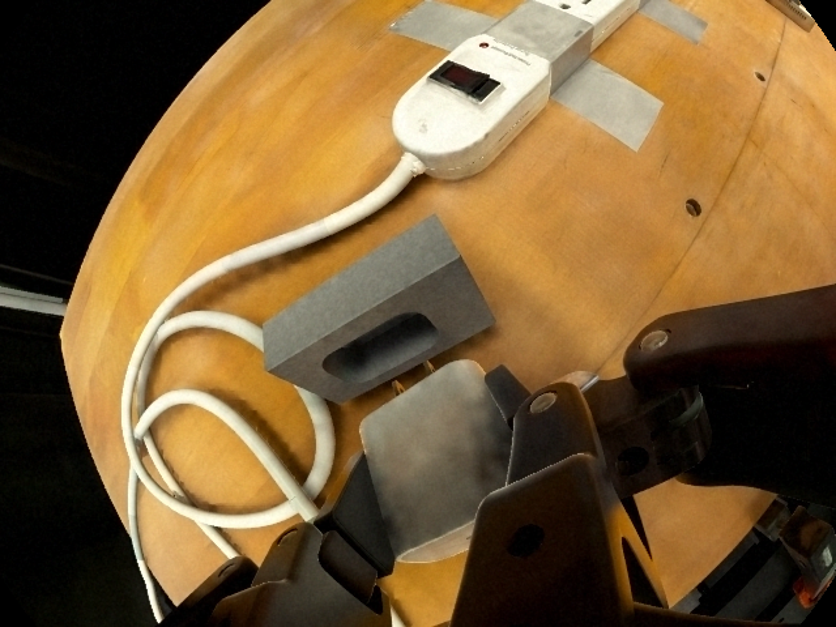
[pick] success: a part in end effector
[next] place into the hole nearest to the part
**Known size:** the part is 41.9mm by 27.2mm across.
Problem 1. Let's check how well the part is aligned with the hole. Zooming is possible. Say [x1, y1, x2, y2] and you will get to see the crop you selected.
[220, 230, 610, 620]
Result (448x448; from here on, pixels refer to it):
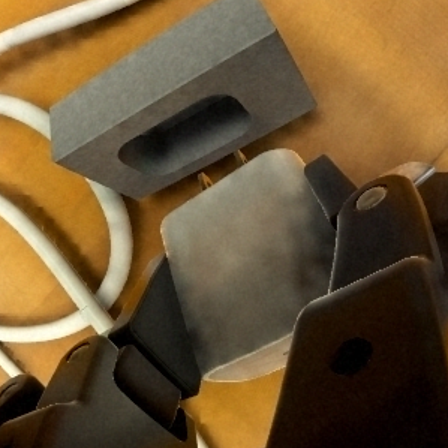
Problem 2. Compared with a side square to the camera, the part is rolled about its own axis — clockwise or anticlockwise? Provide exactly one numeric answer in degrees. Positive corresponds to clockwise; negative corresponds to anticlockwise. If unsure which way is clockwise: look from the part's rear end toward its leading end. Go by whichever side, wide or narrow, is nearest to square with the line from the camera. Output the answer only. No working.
-16.1
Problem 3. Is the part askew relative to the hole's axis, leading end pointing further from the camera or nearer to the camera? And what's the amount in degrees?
14.4° further
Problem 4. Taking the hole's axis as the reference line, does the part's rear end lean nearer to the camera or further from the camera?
nearer
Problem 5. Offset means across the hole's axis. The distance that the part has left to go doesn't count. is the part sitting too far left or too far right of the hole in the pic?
too far right
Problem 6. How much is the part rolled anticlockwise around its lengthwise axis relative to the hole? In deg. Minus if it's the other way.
0.3
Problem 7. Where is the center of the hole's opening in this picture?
(185, 139)
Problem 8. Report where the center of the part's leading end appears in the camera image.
(221, 164)
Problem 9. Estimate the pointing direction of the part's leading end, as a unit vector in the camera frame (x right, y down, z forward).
[-0.30, -0.56, 0.77]
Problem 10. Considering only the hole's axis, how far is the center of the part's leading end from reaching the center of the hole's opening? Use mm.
12.9 mm
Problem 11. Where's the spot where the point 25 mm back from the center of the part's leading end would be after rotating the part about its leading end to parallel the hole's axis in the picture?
(248, 242)
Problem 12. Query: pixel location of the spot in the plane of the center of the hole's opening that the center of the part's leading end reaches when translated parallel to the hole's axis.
(209, 130)
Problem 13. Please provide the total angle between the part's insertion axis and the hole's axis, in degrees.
14.6
